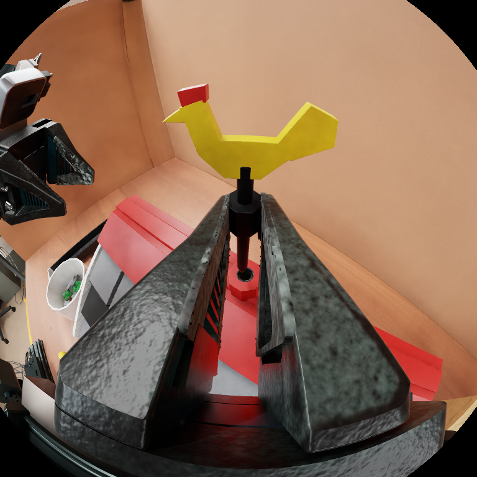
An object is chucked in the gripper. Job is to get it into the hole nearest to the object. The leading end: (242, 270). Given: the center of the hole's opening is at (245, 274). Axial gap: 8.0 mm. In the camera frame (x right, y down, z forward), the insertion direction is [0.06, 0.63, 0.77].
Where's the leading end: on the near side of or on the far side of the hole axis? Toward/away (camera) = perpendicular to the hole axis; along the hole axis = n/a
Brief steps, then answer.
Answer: Leading end at (242, 270), hole at (245, 274)
Gap along the axis ≈ 8.0 mm
Pushed straight in, it lands at (242, 277)
Its miss has a component of 2.4 px to the near side
Scale that way ≈ 1.4 px/mm
Offset = 2.4 / 1.4 = 1.7 mm
Answer: Near side
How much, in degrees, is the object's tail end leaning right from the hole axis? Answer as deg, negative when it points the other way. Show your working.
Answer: Leading end at (242, 270)
50 mm back along its center line: (244, 207)
If it were straight, that would be at (236, 206)
The difference has a component of 8.1 px right
At about 2.55 px/mm, that's 8.1 / 2.55 = 3.2 mm
Its tail end leans asin(3.2 / 50) = 4° that way, so its leading end points left
Answer: +4
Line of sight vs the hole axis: 29°
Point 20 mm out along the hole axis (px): (243, 256)
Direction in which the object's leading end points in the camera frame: [0.00, 0.62, 0.78]
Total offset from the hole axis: 2.4 mm
